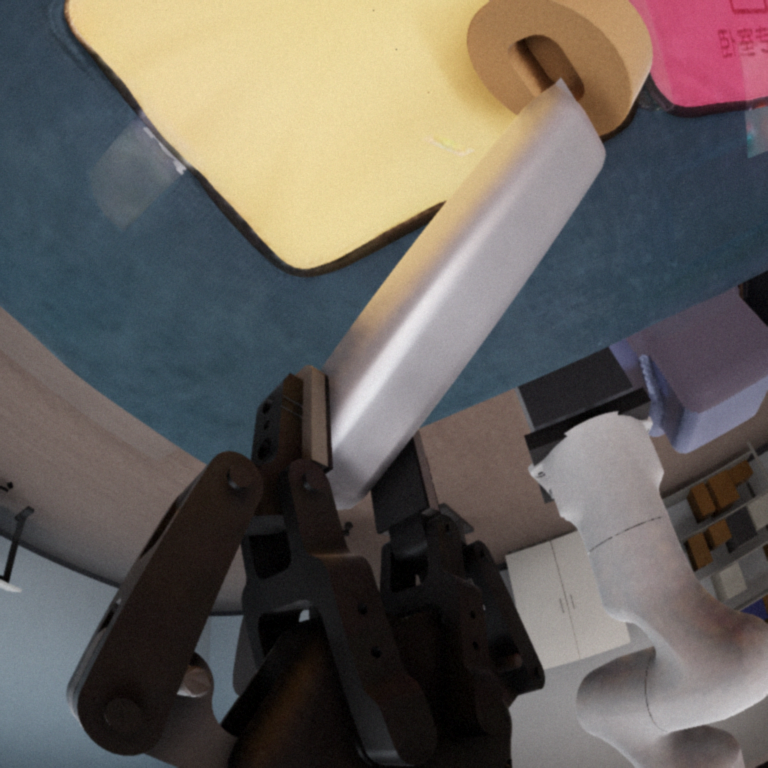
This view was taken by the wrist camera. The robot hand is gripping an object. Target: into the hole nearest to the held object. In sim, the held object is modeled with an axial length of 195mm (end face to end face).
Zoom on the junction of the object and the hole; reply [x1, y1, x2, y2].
[308, 0, 768, 460]
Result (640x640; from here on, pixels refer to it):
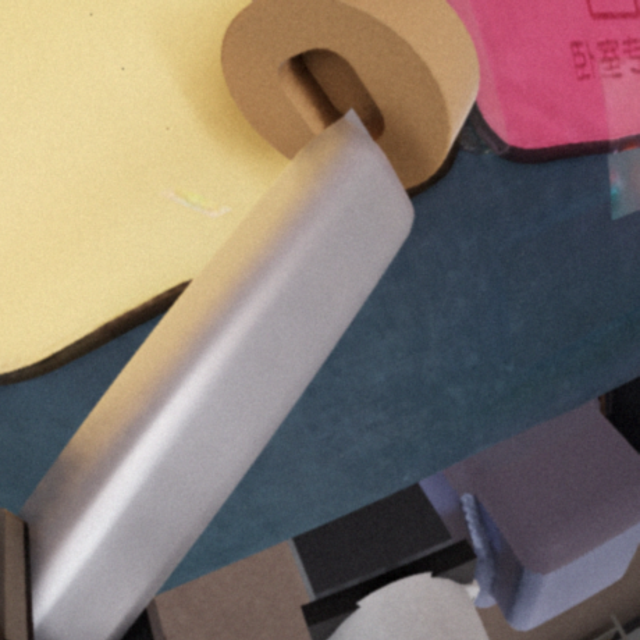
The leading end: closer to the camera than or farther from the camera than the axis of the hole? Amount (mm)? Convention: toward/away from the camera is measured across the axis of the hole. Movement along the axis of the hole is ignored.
8.4 mm closer
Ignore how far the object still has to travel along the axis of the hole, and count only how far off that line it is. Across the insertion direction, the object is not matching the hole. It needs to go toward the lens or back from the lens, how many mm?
Back from the lens, 8.4 mm.
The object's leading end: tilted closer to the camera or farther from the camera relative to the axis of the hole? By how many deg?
3 deg closer
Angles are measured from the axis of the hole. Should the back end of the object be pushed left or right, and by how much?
Right, 2°
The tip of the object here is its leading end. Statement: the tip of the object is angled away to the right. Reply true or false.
true
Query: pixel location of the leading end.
[382, 155]
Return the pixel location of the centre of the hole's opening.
[330, 100]
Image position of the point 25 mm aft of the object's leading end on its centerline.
[346, 202]
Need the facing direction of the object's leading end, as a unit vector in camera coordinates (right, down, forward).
[0.59, -0.80, -0.10]
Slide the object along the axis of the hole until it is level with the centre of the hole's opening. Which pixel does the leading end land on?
[400, 127]
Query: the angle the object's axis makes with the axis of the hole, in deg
4
